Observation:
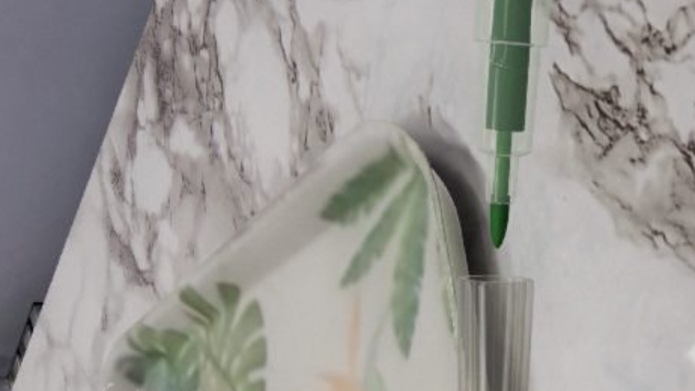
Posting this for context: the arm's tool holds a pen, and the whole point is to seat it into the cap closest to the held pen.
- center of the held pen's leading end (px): (497, 248)
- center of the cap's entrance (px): (495, 279)
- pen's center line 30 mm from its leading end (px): (512, 19)
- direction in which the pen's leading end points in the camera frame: [-0.09, 0.97, 0.23]
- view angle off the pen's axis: 81°
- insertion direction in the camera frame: [-0.04, 0.99, 0.14]
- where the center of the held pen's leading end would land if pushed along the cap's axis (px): (496, 279)
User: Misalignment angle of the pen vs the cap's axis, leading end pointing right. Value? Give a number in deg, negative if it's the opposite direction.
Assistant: -2
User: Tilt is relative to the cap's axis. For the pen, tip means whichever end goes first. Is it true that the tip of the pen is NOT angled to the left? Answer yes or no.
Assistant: no
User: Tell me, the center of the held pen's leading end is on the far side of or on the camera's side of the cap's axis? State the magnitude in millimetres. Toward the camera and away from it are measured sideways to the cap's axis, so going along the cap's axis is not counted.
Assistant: Unclear from this view: somewhere between 3.0 mm to the camera's side and 8.0 mm to the far side. A closer look or another angle would help.
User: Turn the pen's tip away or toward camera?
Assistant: toward
